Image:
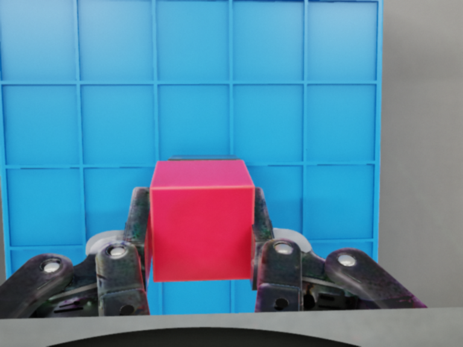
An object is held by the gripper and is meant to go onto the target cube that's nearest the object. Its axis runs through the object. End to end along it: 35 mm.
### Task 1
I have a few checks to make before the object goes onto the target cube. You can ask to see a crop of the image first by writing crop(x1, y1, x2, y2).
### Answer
crop(130, 100, 310, 280)
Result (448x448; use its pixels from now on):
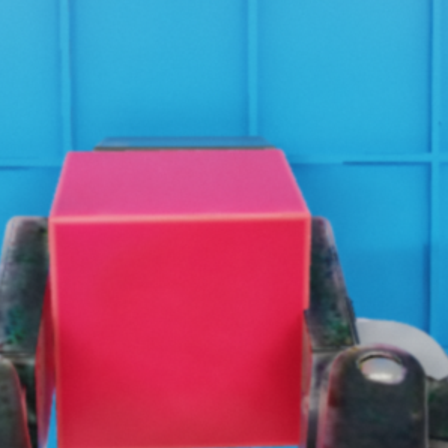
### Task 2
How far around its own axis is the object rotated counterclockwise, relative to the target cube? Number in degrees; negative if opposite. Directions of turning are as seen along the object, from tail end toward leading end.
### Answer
0
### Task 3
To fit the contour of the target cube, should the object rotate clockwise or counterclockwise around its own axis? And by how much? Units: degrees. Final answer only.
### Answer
0°
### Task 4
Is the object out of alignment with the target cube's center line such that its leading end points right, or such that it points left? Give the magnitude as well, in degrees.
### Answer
Left, 1°
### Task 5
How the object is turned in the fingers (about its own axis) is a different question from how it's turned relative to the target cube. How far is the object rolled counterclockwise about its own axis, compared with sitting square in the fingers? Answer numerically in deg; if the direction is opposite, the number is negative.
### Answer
0
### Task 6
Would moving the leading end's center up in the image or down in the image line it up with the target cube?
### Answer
Down
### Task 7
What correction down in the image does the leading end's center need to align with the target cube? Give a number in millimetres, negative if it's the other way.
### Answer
1.9
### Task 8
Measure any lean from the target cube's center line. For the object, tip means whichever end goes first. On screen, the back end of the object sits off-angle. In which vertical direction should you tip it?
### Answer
Up
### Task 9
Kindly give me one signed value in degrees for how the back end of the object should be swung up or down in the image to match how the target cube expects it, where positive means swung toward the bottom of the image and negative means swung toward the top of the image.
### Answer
-11°
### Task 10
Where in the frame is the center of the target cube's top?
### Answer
(185, 237)
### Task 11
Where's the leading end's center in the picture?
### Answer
(176, 251)
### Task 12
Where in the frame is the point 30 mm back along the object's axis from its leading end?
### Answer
(180, 322)
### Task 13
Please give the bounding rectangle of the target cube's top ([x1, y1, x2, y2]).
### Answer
[91, 144, 277, 329]
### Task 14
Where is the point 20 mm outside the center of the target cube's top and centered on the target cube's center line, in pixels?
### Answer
(186, 253)
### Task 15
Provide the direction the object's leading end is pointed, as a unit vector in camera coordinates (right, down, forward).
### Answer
[-0.09, -0.28, 0.96]
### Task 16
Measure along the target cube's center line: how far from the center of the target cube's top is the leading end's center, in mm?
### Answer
Unclear from nearly end-on: about 26 to 49 mm. A look from the side would help.
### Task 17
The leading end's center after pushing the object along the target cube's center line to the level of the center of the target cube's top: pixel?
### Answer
(176, 227)
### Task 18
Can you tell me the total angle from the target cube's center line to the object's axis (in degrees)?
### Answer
11°
